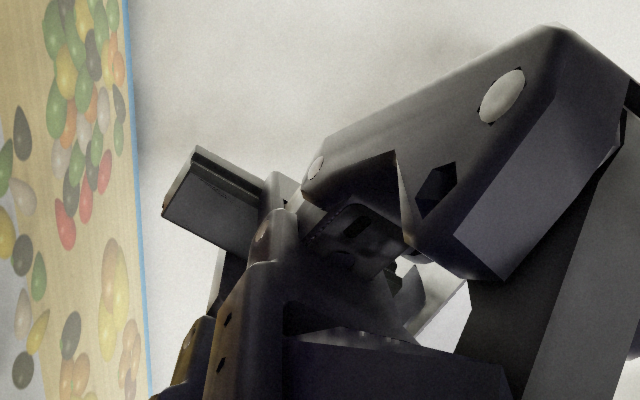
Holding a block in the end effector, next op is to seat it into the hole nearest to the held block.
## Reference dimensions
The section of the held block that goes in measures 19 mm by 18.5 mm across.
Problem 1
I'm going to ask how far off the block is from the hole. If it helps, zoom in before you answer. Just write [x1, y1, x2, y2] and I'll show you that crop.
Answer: [120, 100, 420, 400]
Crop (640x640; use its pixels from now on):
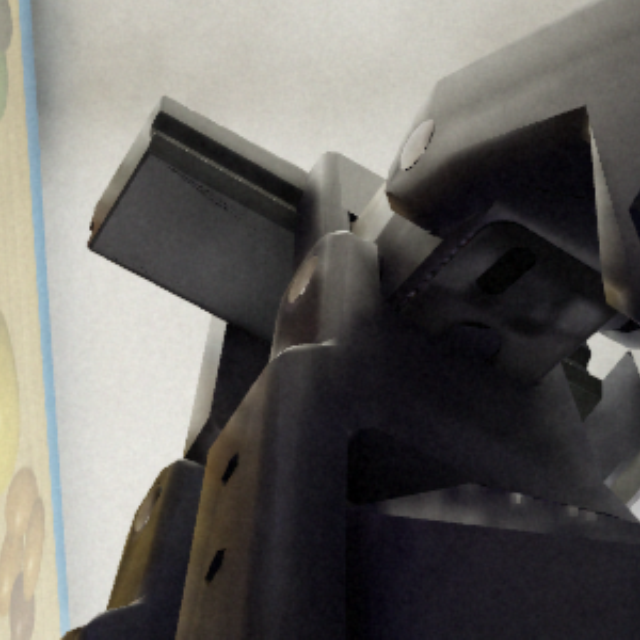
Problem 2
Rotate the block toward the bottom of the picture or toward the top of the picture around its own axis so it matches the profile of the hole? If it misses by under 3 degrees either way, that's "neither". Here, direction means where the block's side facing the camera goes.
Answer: neither
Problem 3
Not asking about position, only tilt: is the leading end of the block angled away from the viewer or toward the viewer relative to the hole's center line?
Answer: Away
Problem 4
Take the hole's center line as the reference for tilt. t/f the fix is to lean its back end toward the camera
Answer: false
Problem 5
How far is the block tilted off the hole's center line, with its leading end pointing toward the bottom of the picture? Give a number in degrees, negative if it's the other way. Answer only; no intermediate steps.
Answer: -3.5
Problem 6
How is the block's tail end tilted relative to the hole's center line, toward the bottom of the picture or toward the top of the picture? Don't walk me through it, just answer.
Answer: Down
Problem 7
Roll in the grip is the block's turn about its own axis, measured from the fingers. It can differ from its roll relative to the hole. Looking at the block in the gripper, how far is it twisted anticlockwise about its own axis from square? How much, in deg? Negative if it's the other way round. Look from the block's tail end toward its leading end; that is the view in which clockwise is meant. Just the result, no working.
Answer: -1.8
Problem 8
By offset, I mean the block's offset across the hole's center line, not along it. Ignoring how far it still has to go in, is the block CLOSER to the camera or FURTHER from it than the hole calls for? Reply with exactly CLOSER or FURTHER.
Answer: FURTHER
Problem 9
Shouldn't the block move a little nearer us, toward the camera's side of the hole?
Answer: Yes
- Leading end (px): (556, 401)
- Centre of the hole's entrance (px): (594, 443)
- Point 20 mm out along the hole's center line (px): (473, 370)
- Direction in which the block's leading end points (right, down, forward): [0.82, 0.46, 0.35]
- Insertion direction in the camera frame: [0.83, 0.52, 0.20]
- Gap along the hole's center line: 3.9 mm
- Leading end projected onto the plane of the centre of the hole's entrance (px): (578, 415)
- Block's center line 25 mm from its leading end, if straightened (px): (410, 313)
